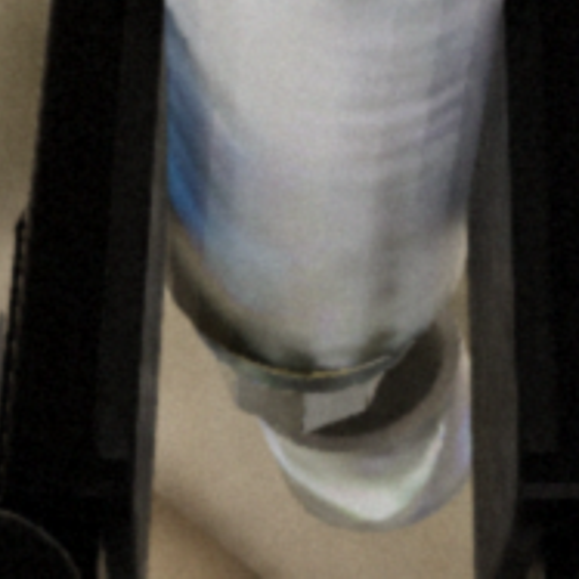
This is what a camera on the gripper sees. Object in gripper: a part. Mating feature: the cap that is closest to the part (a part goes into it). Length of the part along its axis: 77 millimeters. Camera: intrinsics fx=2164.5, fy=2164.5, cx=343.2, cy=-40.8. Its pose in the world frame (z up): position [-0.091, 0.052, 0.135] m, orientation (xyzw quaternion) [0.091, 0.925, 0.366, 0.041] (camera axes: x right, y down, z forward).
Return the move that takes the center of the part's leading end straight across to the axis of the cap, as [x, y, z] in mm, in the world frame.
[-2.2, -0.2, -4.9]

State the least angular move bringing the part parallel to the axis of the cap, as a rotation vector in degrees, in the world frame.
[5, 1, 14]

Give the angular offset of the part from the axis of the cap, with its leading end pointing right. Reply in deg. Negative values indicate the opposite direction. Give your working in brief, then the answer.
Leading end at [301, 351]
30 mm back along its center line: [318, 118]
If it were straight, that would be at [203, 95]
The difference has a component of 99.2 px right
At about 15.47 px/mm, that's 99.2 / 15.47 = 6.4 mm
Its tail end leans asin(6.4 / 30) = 12° that way, so its leading end points left
Answer: -12

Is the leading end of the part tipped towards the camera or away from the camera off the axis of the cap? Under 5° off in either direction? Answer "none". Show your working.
Leading end at [301, 351]
30 mm back along its center line: [318, 118]
If it were straight, that would be at [203, 95]
The difference has a component of 51.0 px towards the camera
At about 11.42 px/mm, that's 51.0 / 11.42 = 4.5 mm
Its tail end leans asin(4.5 / 30) = 9° that way, so its leading end points away from the camera
Answer: Away

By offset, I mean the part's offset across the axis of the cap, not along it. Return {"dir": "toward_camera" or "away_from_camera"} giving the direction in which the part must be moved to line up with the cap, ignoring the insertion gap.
{"dir": "away_from_camera"}

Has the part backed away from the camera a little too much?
No

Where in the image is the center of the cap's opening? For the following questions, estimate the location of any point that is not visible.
[351, 355]

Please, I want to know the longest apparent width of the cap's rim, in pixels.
189

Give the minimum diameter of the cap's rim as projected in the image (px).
155

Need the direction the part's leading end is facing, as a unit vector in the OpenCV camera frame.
[-0.05, 0.64, 0.77]

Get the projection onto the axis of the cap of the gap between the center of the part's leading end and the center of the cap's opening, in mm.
8.4

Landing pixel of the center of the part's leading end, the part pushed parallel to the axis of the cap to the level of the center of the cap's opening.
[323, 411]

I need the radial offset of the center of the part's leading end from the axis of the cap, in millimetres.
5.4
